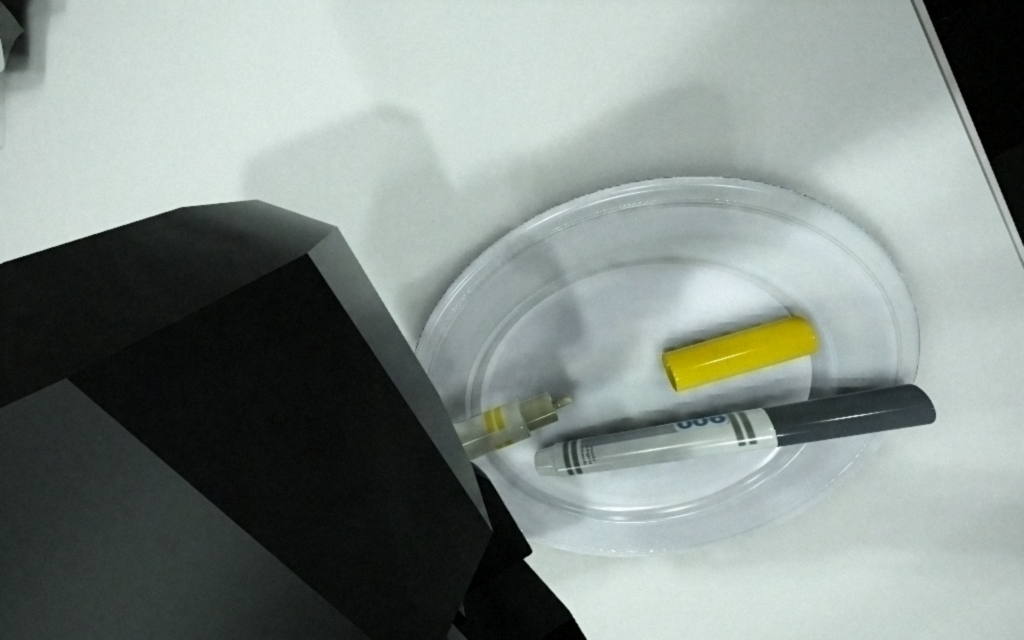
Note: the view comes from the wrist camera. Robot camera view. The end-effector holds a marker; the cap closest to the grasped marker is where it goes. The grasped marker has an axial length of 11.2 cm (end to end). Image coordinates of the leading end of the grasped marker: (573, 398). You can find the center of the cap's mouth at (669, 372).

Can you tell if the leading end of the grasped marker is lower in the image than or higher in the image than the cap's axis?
Higher
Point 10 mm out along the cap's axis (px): (642, 380)
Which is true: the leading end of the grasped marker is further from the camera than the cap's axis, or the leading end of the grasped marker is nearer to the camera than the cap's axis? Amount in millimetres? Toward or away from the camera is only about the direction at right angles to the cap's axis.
Can't tell exactly from this view: somewhere between 13.0 mm nearer and 3.0 mm nearer. A closer look or another angle would help.
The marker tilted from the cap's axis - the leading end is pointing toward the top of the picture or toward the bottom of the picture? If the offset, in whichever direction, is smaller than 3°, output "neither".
Up
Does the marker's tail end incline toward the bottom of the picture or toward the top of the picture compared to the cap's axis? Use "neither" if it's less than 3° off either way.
Down
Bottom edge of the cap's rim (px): (676, 391)
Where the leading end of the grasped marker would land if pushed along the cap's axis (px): (672, 369)
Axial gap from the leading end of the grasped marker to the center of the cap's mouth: 35.4 mm
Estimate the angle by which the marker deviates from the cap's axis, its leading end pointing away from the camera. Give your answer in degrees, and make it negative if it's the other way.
7
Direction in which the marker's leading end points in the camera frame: [0.92, -0.38, -0.05]
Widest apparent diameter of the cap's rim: 39 px
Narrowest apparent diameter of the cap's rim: 6 px
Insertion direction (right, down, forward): [0.93, -0.32, -0.20]
